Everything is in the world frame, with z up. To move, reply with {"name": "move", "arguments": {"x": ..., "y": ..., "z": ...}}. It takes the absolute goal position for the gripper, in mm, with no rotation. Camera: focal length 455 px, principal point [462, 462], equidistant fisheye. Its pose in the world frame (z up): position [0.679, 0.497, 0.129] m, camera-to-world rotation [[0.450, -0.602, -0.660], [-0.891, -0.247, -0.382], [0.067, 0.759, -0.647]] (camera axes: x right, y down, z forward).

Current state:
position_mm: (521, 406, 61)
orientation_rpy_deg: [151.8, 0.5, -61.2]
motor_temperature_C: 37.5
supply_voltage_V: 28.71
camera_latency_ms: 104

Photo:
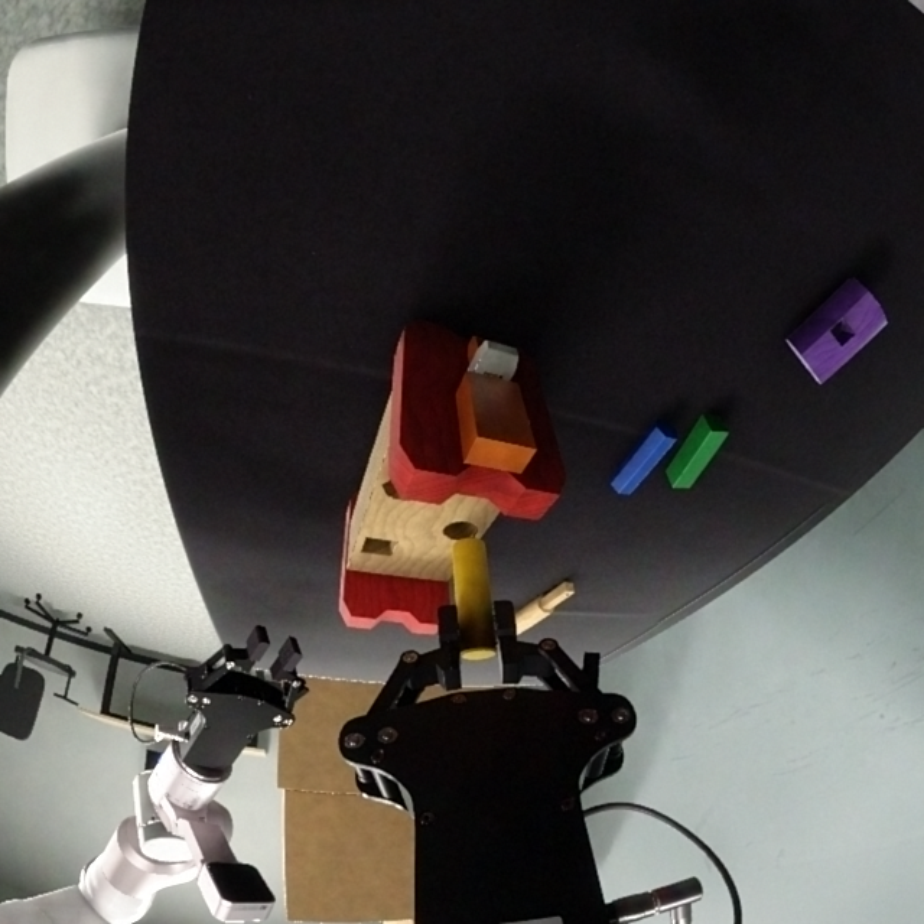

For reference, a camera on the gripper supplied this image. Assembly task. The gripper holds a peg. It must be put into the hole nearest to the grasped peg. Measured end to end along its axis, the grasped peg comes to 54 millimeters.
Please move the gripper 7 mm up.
{"name": "move", "arguments": {"x": 521, "y": 406, "z": 68}}
